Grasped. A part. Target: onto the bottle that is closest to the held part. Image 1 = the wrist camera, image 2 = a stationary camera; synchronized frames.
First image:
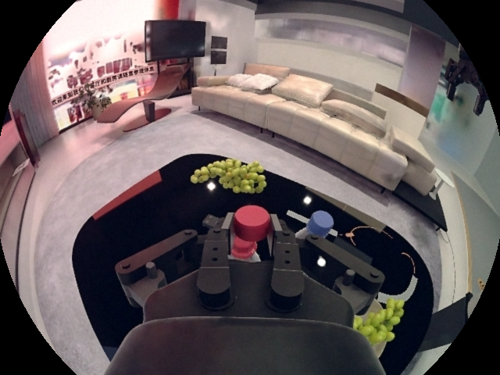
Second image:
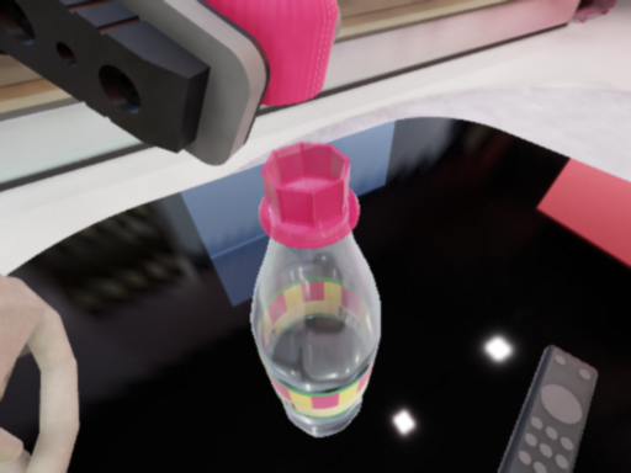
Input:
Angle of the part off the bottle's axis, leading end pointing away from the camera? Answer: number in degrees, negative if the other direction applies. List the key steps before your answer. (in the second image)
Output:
If it were straight, the part would be seen about 71° from end-on
It's seen about 69° from end-on
Its top leans 71 - 69 = 2° closer to the camera, so its leading end points farther from the camera
Answer: 2

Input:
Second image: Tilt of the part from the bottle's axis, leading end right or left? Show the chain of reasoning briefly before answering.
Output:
Leading end at [252, 69]
10 mm back along its center line: [253, 11]
If it were straight, that would be at [242, 10]
The difference has a component of 11.1 px right
At about 5.51 px/mm, that's 11.1 / 5.51 = 2.0 mm
Its top leans asin(2.0 / 10) = 12° that way, so its leading end points left
Answer: left

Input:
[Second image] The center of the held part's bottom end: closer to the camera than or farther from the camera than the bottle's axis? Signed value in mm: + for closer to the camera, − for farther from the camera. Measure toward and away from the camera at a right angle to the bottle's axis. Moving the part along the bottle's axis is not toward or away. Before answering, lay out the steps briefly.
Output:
The second image: leading end at [252, 69], bottle at [306, 164]
The first image: leading end at [251, 229], bottle at [242, 237]
Let g be the gap along the axis, d the offset away from the second image's camera, and s the offset to the right in the second image
s ≈ -9.9 mm
In the second image it looks 20.0 mm out along the axis: 0.82 g + 0.57 d + 0.04 s = 20.0
In the first image it looks 7.0 mm across the axis (right is positive): -0.87 d - 0.48 s = 7.0
Solving: g = 26.7 mm, d = -2.6 mm
Answer: 2.6
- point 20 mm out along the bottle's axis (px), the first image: [243, 226]
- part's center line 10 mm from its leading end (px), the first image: [251, 220]
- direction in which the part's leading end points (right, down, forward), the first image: [-0.02, 0.87, 0.50]
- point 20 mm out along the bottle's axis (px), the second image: [300, 91]
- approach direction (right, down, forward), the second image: [0.04, 0.67, 0.74]
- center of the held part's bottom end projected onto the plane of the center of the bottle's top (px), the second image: [270, 174]
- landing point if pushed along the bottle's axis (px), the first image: [249, 244]
